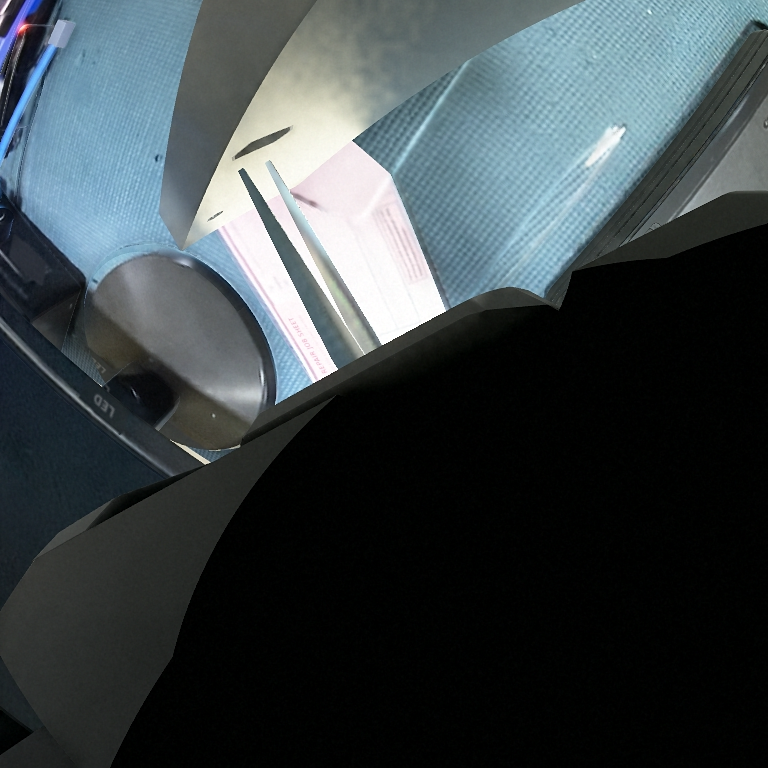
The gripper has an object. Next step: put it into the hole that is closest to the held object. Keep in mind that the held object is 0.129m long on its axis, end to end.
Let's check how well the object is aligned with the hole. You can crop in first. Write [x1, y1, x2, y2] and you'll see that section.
[150, 30, 370, 250]
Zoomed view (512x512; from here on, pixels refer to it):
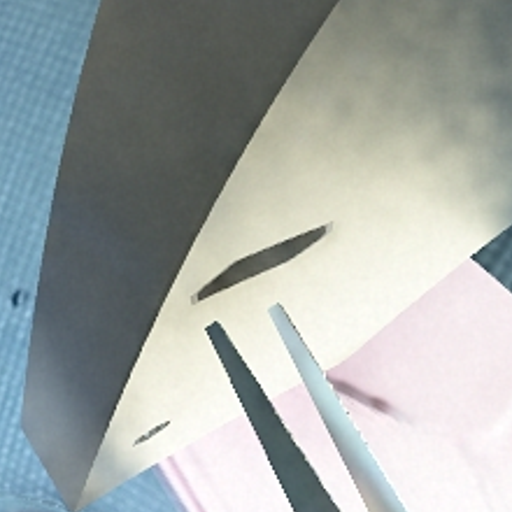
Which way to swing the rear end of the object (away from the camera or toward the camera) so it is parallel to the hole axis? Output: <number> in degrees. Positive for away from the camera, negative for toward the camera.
+14
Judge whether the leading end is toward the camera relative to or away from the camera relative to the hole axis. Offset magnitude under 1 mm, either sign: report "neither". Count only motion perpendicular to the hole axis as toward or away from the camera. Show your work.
Leading end at [242, 314], hole at [262, 261]
Gap along the axis ≈ 4.2 mm
Pushed straight in, it lands at [224, 283]
Its miss has a component of 0.1 px toward the camera
Scale that way ≈ 2.21 px/mm
Offset = 0.1 / 2.21 = 0.0 mm
Answer: neither
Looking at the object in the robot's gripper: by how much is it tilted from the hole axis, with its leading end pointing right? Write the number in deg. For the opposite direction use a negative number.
0
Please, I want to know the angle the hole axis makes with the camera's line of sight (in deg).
75 degrees
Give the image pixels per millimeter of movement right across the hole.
9.5
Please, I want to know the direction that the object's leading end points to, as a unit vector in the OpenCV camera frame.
[-0.49, -0.85, -0.17]
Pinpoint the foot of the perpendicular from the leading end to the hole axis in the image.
[280, 292]
